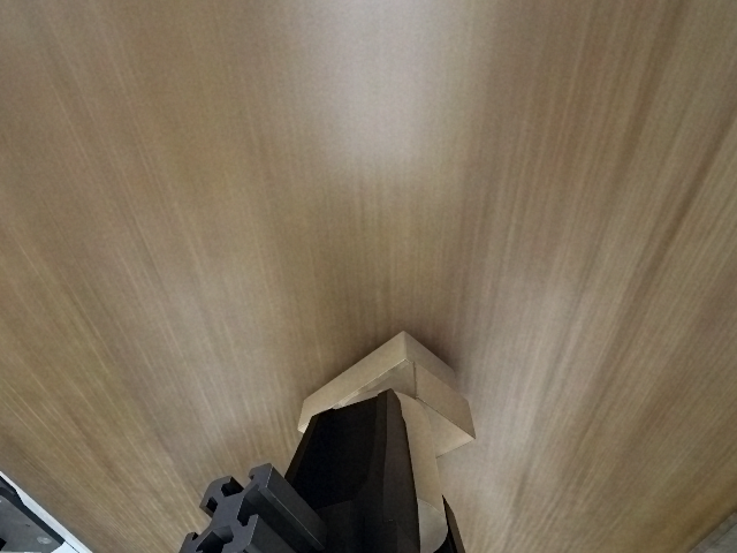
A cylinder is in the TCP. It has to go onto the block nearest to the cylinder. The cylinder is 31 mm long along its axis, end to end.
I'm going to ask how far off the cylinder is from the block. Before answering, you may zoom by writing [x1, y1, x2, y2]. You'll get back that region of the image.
[190, 93, 650, 553]
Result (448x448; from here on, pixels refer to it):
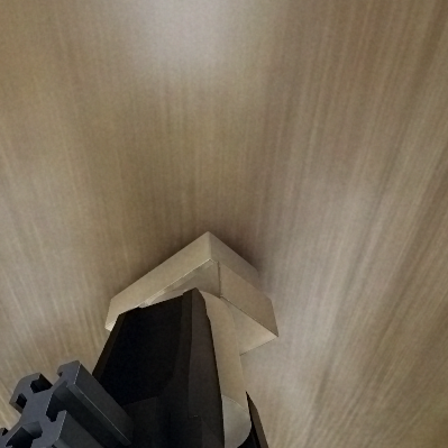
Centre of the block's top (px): (187, 351)
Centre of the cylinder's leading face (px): (188, 322)
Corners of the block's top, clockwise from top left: (103, 364), (221, 295), (280, 337), (161, 394)
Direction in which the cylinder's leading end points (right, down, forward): [0.02, -0.45, 0.89]
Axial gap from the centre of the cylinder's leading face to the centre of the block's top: 2.7 mm
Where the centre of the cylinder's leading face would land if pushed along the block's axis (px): (188, 314)

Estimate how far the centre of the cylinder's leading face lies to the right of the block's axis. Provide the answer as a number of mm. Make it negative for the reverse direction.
0.4

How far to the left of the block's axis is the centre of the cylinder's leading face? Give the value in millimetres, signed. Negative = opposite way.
-0.4

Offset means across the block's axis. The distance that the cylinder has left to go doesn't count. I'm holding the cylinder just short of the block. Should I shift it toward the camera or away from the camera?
I should shift it away from the camera.

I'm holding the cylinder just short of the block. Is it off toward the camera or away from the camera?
It's off toward the camera.

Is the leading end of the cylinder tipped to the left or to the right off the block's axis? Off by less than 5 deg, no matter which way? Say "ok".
ok

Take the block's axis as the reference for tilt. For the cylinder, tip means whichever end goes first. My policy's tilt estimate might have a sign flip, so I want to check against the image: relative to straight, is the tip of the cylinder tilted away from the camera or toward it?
The tip is tilted away from the camera.

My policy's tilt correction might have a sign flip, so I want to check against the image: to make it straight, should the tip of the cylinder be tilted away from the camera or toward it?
The tip should be tilted toward the camera.
